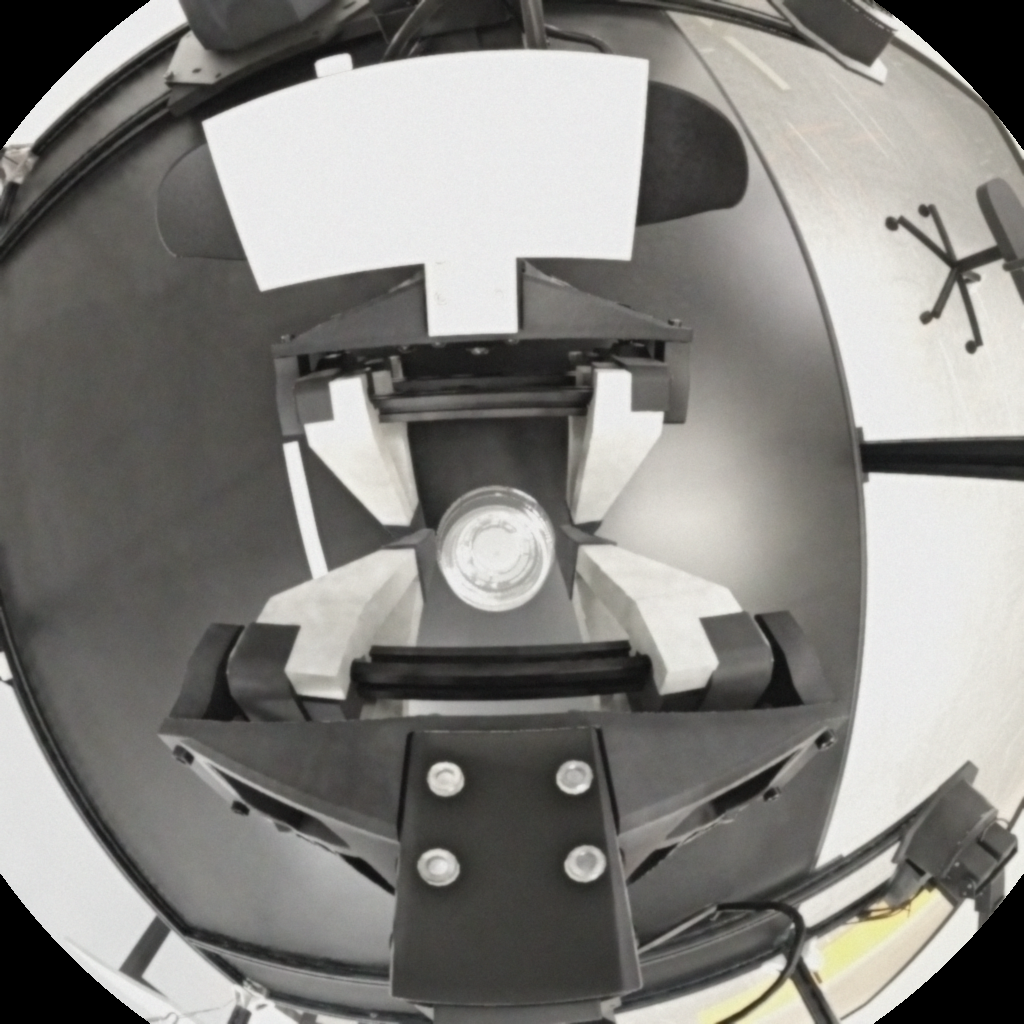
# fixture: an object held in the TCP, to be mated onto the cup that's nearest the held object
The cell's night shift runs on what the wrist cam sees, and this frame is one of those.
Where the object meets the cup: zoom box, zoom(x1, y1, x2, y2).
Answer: zoom(370, 430, 600, 660)
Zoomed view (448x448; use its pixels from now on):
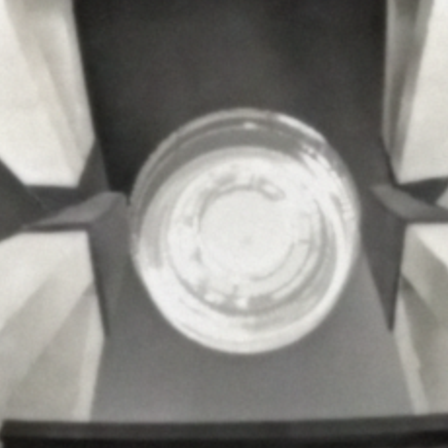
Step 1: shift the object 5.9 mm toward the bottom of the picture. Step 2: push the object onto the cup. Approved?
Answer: Not yet. Tilt the object's rear end 4° toward the top of the picture, pivoting on its leading end. Then make that move, and guide it straight on.
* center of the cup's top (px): (244, 253)
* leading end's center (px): (245, 228)
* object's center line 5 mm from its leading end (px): (245, 235)
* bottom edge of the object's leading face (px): (245, 340)
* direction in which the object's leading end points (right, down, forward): [-0.04, -0.17, 0.99]
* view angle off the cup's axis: 12°
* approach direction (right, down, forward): [-0.02, -0.10, 1.00]
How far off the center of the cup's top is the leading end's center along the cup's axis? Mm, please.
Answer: Hard to tell from nearly end-on: roughly 0 to 8 mm. A look from the side would settle it.
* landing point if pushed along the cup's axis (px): (245, 225)
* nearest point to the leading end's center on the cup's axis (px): (244, 257)
